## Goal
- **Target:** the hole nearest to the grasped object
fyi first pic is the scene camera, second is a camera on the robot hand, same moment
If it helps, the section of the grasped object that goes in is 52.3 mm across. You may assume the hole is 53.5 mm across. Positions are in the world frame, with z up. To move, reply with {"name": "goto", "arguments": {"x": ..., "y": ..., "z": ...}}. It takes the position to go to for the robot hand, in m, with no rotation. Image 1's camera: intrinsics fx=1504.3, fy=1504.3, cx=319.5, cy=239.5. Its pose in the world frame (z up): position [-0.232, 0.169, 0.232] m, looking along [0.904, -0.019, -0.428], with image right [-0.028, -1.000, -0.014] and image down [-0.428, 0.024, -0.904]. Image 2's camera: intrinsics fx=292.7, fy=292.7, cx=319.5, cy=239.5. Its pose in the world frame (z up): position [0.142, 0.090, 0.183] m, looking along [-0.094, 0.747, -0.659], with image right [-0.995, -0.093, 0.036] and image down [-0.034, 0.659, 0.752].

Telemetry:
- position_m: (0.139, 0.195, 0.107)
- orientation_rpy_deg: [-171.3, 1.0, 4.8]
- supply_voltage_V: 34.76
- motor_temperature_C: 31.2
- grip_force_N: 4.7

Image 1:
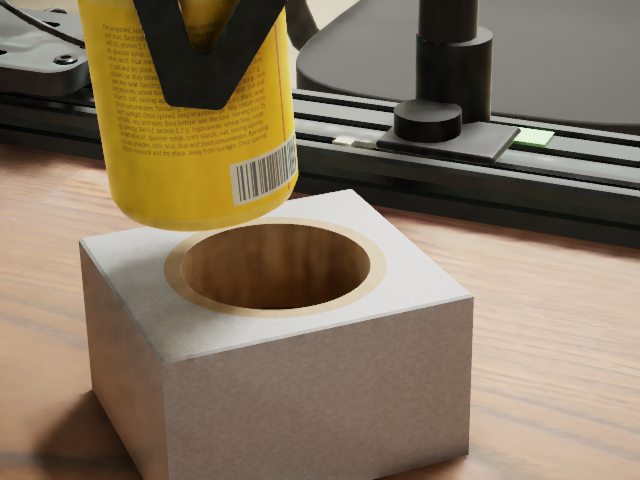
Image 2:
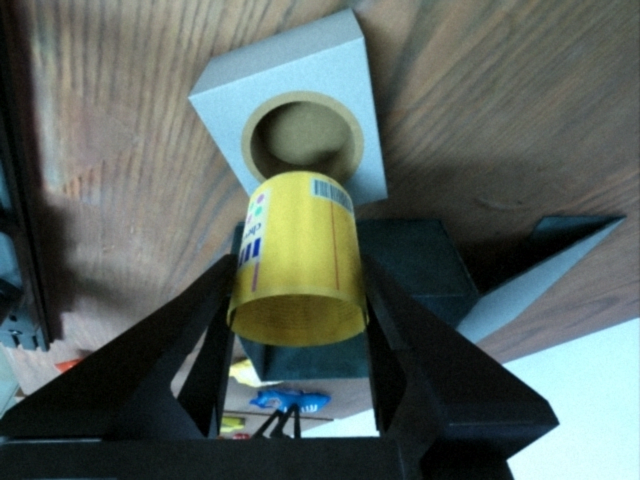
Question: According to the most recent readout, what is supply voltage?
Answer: 34.76 V

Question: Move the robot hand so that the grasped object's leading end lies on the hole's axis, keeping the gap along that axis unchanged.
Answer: {"name": "goto", "arguments": {"x": 0.139, "y": 0.177, "z": 0.107}}
